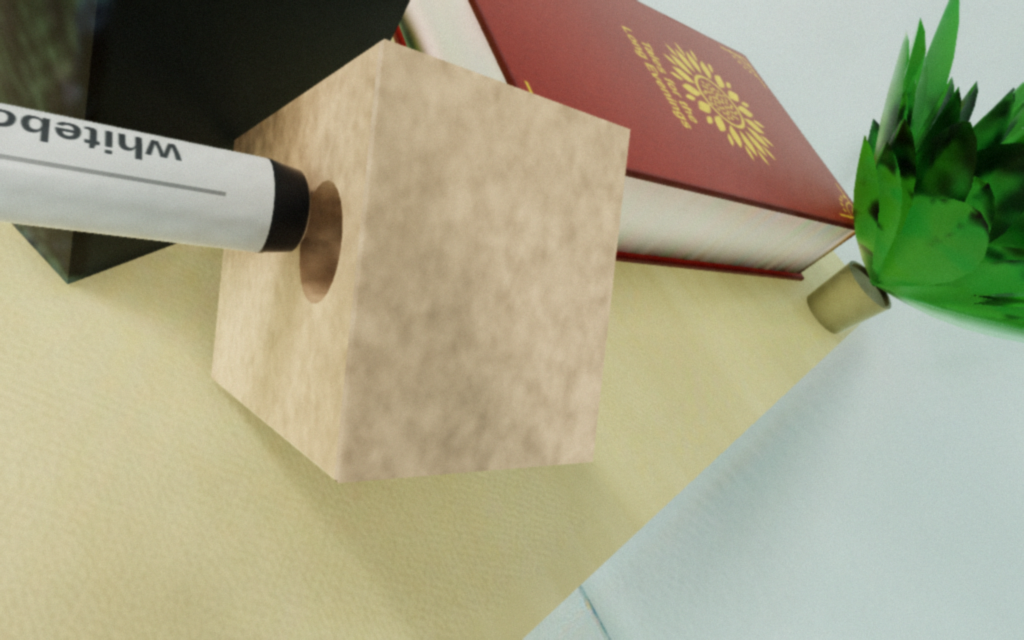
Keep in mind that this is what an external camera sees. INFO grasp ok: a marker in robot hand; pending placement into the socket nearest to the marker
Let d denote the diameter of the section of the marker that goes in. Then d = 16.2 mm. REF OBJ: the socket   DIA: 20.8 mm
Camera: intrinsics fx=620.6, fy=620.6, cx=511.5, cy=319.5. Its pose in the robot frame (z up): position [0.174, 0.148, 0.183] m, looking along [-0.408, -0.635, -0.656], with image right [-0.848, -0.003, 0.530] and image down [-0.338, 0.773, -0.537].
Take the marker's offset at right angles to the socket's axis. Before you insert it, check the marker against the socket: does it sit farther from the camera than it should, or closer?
Farther
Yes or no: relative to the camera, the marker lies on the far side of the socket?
Yes
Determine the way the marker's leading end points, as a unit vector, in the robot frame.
[-0.94, -0.34, 0.00]
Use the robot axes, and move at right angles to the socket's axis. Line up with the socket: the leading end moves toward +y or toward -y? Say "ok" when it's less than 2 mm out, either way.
+y
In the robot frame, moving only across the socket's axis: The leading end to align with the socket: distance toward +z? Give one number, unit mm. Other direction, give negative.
3
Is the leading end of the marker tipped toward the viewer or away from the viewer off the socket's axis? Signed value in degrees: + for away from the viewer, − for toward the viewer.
0.7
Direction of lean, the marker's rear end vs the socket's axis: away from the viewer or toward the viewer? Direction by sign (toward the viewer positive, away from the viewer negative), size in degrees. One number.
0.7
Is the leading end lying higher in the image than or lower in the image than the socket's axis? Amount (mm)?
5 mm higher
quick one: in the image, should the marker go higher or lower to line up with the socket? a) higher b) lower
b
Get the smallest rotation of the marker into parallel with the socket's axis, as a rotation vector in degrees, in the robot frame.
[0, 0, -1]
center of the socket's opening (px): (319, 242)
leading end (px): (299, 211)
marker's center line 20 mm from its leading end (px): (172, 191)
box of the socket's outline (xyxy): [299, 180, 342, 303]
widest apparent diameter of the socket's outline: 124 px
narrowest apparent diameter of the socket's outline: 41 px
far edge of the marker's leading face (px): (286, 210)
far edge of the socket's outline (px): (300, 238)
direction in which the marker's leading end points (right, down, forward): [0.80, 0.06, 0.60]
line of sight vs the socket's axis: 71.7 degrees
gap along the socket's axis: 1 mm
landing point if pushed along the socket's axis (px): (307, 213)
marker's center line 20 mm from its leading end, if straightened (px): (172, 189)
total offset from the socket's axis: 10 mm
